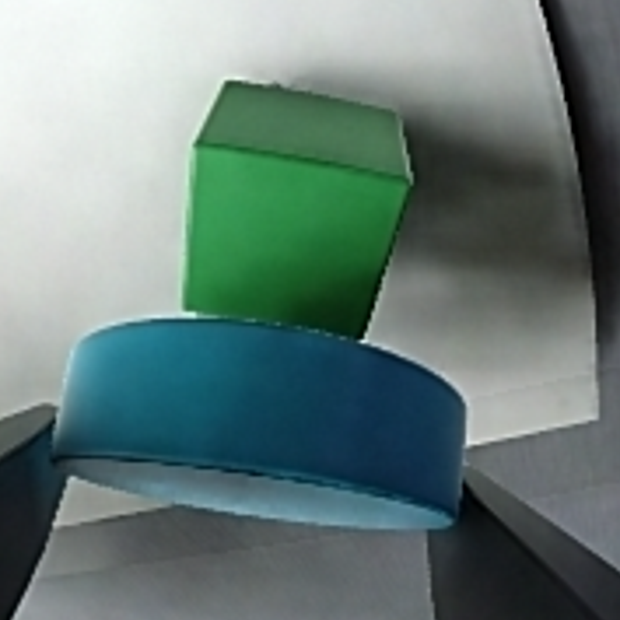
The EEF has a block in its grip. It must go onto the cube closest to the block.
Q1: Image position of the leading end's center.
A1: [267, 392]

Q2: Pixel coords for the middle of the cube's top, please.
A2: [286, 251]

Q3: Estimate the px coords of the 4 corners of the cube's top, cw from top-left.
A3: [189, 141], [416, 181], [364, 346], [178, 314]

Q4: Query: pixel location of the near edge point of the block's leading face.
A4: [276, 320]

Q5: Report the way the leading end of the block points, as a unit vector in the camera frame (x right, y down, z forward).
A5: [0.14, -0.98, 0.16]

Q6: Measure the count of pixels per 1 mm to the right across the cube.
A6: 7.8

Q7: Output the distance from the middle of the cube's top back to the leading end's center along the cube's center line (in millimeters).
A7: 12.1 mm

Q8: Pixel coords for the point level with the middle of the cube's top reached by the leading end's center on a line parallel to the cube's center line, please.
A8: [275, 332]

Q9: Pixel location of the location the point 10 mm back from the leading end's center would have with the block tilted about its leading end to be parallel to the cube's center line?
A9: [259, 451]

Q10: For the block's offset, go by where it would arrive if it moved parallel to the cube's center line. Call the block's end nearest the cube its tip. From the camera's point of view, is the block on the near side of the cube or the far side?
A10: The far side.

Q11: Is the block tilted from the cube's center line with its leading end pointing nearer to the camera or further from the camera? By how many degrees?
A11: Nearer, 29°

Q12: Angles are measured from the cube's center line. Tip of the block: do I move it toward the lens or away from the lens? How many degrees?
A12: Away from the lens, 29°
